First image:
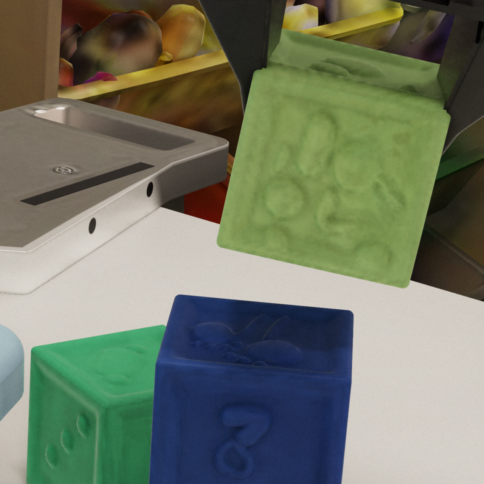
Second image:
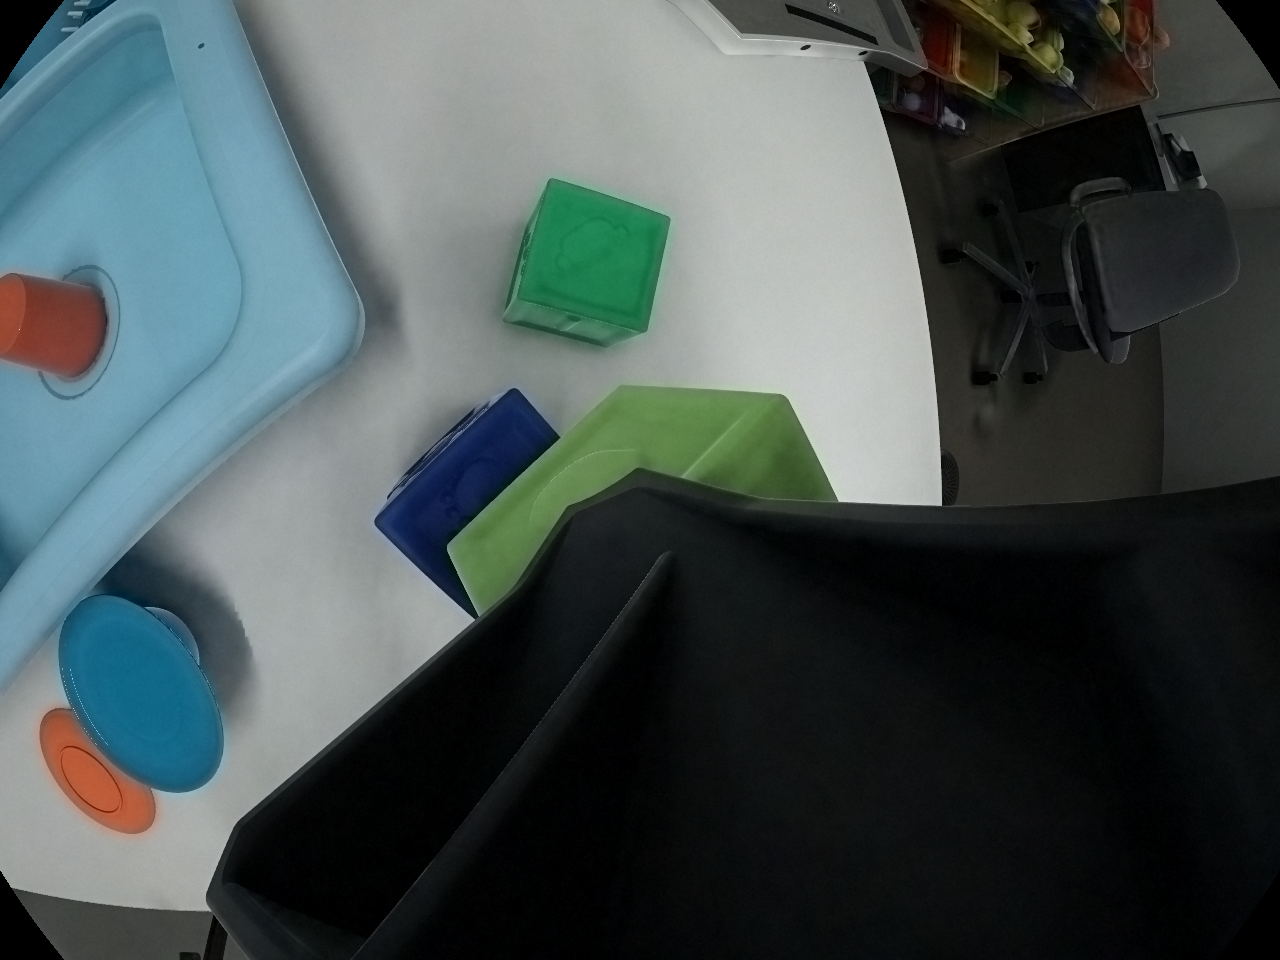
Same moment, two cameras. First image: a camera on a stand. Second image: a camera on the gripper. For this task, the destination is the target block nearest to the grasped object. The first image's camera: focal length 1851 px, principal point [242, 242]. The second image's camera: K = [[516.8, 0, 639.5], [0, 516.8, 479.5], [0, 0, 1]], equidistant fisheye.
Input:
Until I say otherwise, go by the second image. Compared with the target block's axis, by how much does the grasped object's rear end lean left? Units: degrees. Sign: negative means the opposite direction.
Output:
-7

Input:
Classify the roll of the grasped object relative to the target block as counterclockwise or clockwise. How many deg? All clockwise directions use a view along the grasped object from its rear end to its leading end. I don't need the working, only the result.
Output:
1 degree clockwise

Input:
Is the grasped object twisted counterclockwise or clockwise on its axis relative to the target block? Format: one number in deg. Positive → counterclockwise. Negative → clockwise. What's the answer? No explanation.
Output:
-1

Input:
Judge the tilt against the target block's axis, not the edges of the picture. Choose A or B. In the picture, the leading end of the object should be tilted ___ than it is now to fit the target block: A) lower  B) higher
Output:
A

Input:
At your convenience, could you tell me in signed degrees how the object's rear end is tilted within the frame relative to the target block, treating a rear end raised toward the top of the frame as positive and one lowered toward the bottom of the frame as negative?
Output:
-4°

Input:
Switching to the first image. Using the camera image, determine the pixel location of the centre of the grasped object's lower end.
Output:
[315, 242]

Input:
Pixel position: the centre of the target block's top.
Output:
[259, 333]

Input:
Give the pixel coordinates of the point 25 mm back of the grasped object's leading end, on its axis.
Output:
[335, 159]

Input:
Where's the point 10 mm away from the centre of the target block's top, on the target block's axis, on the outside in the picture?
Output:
[261, 301]

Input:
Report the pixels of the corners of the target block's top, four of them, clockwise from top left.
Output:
[174, 292], [353, 308], [352, 379], [155, 361]

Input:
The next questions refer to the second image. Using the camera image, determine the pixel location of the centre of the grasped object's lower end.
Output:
[604, 541]

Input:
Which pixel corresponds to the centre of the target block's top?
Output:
[508, 523]

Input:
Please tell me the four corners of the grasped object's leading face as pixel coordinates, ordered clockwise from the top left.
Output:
[442, 545], [622, 379], [729, 535], [590, 679]

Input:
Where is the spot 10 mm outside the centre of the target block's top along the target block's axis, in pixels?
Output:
[514, 531]

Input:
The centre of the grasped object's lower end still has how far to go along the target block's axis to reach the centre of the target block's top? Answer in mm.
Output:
24 mm

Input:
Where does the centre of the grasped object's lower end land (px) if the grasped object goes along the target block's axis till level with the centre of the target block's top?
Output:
[578, 522]

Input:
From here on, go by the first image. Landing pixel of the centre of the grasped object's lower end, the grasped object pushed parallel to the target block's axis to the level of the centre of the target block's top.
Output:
[308, 320]

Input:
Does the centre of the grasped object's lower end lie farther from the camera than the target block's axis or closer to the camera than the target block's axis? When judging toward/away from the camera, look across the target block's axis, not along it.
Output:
farther

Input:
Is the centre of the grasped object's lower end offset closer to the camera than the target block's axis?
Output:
no
